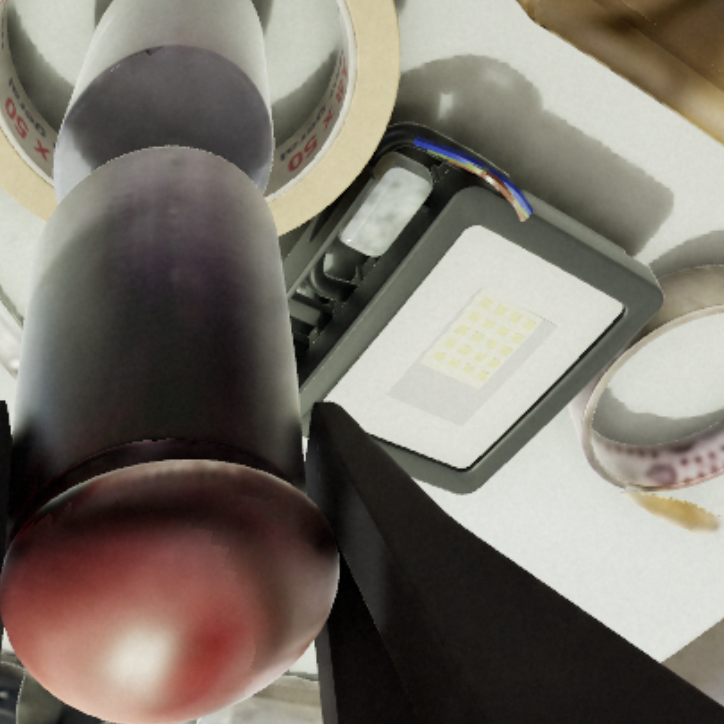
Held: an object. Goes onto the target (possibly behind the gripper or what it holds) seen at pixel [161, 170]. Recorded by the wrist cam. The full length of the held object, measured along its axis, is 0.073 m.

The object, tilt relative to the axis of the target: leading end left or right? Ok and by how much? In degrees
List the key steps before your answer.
Leading end at (152, 279)
50 mm back along its center line: (153, 510)
If it were straight, that would be at (123, 525)
The difference has a component of 27.3 px right
At about 8.17 px/mm, that's 27.3 / 8.17 = 3.3 mm
Its back end leans asin(3.3 / 50) = 4° that way, so its leading end points left
So: 4° left
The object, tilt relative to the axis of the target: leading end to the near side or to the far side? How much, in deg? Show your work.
If it were straight, the object would be seen about 38° from end-on
It's seen about 34° from end-on
Its back end leans 38 - 34 = 4° to the near side, so its leading end points to the far side
So: 4° to the far side
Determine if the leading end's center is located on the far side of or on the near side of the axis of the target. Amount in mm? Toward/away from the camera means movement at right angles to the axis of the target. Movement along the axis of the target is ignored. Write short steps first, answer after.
Leading end at (152, 279), target at (161, 170)
Gap along the axis ≈ 24.1 mm
Pushed straight on, it lands at (161, 200)
Its miss has a component of 29.8 px to the far side
Scale that way ≈ 4.64 px/mm
Offset = 29.8 / 4.64 = 6.4 mm
So: 6.4 mm to the far side
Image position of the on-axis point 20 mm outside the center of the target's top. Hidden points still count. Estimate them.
(153, 233)
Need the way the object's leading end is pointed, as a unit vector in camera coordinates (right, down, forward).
[0.00, -0.56, 0.83]
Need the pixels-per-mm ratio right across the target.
5.5
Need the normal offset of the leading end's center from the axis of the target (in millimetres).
6.5
